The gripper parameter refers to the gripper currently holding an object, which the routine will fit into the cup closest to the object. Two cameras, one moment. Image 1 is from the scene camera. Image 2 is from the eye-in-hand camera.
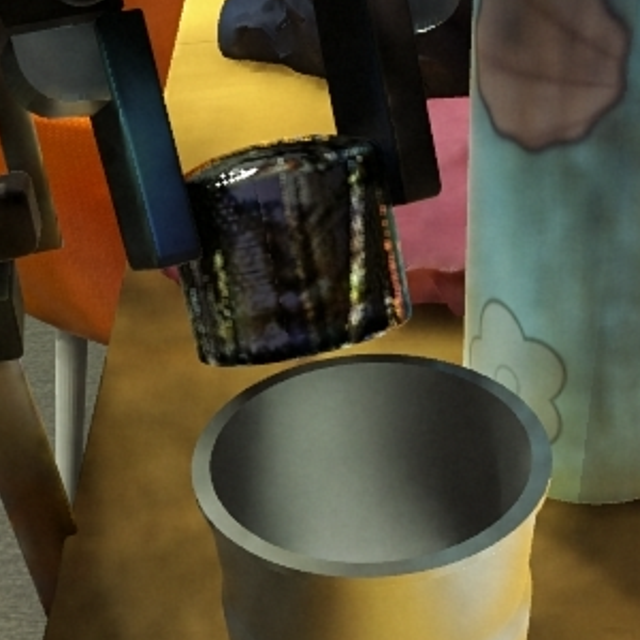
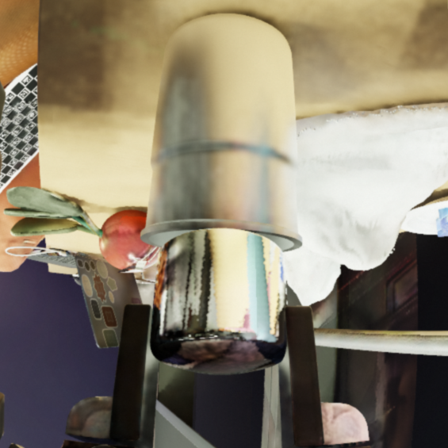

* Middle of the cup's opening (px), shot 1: (368, 453)
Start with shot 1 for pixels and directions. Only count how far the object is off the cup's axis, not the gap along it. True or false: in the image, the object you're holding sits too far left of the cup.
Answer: True
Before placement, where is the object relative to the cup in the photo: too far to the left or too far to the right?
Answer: It's too far to the left.
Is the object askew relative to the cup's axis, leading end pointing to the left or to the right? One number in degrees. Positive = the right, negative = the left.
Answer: 8
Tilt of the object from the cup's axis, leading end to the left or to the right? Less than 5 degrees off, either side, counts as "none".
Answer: Right
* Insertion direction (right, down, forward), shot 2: [0.04, -0.97, 0.24]
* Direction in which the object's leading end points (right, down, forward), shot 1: [0.23, 0.93, 0.29]
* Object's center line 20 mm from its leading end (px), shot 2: (219, 324)
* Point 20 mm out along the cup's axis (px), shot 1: (363, 348)
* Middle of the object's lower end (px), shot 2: (221, 260)
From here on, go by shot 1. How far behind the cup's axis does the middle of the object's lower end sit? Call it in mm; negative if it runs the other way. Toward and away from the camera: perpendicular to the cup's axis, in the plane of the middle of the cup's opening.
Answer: 21.8
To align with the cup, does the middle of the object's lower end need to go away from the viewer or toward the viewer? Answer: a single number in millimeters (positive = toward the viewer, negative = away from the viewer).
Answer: 21.8
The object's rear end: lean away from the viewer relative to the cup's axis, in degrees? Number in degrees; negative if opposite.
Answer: 21
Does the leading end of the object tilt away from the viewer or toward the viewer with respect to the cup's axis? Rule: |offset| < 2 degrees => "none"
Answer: Toward
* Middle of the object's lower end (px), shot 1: (305, 336)
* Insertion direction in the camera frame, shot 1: [0.10, 0.78, 0.62]
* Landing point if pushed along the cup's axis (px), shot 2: (222, 229)
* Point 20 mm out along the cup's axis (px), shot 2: (219, 298)
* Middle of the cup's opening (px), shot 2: (221, 242)
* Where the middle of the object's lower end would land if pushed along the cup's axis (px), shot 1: (308, 381)
